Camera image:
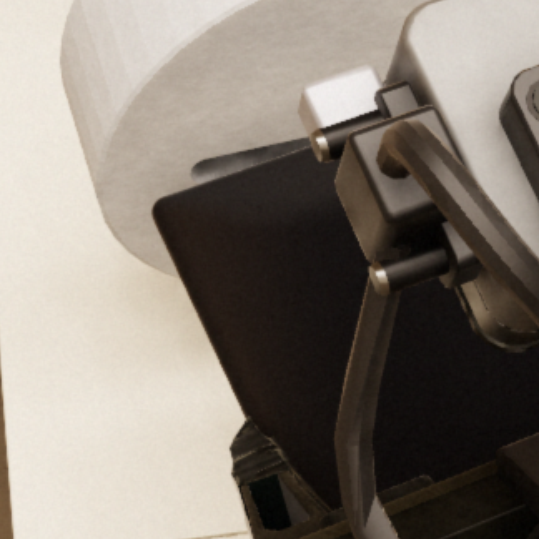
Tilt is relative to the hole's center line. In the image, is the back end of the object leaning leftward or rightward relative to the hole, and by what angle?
Rightward, 5.8°
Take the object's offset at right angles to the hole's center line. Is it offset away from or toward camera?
Toward
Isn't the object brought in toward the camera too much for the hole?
Yes
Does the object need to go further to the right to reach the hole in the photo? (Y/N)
Y
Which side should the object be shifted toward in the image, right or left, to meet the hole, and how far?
Right, 10.3 mm
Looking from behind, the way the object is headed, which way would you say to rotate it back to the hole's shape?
Clockwise.
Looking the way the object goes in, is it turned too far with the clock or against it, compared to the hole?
Against it
